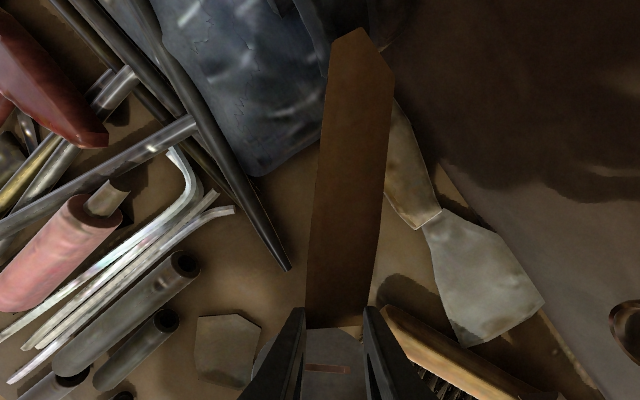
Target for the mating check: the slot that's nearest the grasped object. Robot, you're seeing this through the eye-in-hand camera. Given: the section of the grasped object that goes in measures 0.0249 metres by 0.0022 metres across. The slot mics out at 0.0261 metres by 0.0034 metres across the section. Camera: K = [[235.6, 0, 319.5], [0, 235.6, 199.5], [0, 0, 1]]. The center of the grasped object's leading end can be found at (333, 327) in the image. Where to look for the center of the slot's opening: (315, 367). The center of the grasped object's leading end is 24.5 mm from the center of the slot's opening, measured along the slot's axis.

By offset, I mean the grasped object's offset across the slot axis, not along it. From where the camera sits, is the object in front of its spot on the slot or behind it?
in front

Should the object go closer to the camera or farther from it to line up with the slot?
Farther

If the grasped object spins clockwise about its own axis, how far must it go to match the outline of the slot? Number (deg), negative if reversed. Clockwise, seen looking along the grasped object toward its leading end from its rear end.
+6

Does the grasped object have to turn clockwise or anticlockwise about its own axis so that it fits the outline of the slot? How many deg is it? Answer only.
6 deg clockwise

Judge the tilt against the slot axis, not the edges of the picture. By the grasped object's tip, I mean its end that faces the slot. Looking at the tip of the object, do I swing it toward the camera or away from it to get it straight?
Toward

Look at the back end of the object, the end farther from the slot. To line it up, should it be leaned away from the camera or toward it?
Away

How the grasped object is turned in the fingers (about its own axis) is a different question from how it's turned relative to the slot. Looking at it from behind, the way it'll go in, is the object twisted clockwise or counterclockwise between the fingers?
counterclockwise

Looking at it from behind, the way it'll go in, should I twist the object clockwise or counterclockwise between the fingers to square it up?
clockwise

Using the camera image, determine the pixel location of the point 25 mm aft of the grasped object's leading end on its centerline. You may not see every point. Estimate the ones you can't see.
(338, 283)

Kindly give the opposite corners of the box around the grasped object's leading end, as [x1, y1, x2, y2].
[303, 323, 363, 330]

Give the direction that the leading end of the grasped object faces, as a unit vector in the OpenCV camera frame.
[-0.04, 0.88, 0.47]

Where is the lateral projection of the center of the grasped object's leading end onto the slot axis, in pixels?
(318, 320)

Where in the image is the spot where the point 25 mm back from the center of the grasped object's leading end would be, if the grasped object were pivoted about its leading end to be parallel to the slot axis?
(338, 272)

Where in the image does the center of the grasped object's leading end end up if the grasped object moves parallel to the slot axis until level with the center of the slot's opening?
(329, 375)
